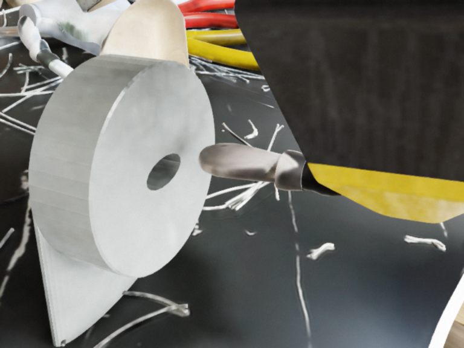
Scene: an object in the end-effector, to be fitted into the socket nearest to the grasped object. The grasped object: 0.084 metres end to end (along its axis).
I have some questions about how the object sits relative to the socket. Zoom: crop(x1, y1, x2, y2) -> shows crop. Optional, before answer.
crop(90, 0, 370, 280)
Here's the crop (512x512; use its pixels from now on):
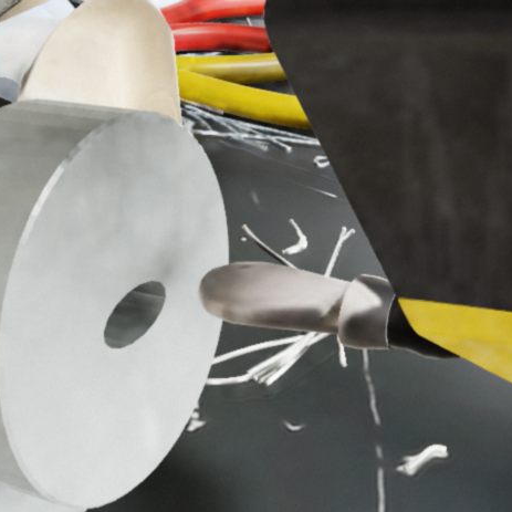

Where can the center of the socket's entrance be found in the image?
(136, 314)

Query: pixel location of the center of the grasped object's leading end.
(203, 284)

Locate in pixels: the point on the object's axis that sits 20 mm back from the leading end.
(311, 303)

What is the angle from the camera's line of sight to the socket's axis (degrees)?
59

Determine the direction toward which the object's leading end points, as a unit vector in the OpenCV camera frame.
[-0.90, -0.17, 0.41]

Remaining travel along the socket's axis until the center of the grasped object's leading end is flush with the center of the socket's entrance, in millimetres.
7.9 mm

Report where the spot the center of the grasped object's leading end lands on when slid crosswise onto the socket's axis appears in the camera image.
(176, 323)

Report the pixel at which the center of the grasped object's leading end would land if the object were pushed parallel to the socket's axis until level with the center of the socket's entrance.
(164, 276)

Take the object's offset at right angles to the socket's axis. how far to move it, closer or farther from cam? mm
closer, 6.6 mm

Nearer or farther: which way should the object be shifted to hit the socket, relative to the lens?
Nearer

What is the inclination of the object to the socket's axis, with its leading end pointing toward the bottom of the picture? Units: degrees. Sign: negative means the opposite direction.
1
